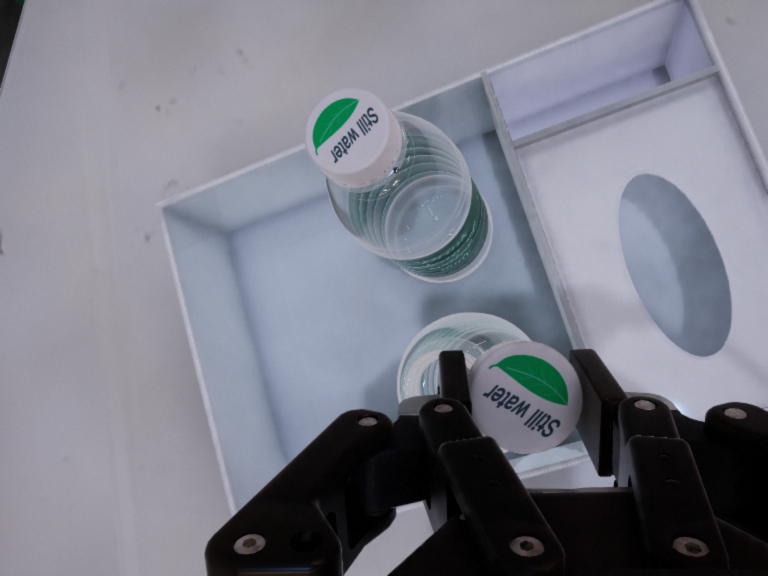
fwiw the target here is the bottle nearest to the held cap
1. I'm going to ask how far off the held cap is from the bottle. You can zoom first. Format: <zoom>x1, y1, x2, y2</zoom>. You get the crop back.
<zoom>270, 186, 660, 576</zoom>
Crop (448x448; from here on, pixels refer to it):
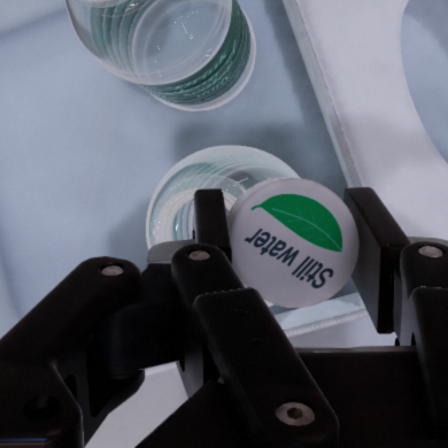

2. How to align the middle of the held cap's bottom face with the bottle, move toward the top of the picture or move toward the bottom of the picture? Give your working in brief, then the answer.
Leading end at (285, 239), bottle at (197, 233)
Gap along the axis ≈ 6.1 mm
Pushed straight on, it lands at (286, 238)
Its miss has a component of 4.7 px toward the bottom of the picture
Scale that way ≈ 3.66 px/mm
Offset = 4.7 / 3.66 = 1.3 mm
Final answer: up

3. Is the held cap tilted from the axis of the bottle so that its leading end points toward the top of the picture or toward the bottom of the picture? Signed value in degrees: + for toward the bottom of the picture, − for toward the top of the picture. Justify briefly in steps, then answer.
Leading end at (285, 239)
10 mm back along its center line: (291, 241)
If it were straight, that would be at (282, 240)
The difference has a component of 0.7 px toward the bottom of the picture
At about 4.02 px/mm, that's 0.7 / 4.02 = 0.2 mm
Its rear end leans asin(0.2 / 10) = 1° that way, so its leading end points toward the top of the picture
Final answer: -1

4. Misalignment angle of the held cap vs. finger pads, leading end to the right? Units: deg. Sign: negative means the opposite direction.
-1

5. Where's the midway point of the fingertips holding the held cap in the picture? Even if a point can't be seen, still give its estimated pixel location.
(282, 224)

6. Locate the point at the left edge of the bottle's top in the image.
(152, 233)

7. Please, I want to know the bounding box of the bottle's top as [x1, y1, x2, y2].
[153, 188, 243, 279]

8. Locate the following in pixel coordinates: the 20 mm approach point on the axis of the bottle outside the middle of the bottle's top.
(184, 235)

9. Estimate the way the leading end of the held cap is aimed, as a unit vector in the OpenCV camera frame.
[0.04, 0.11, 0.99]
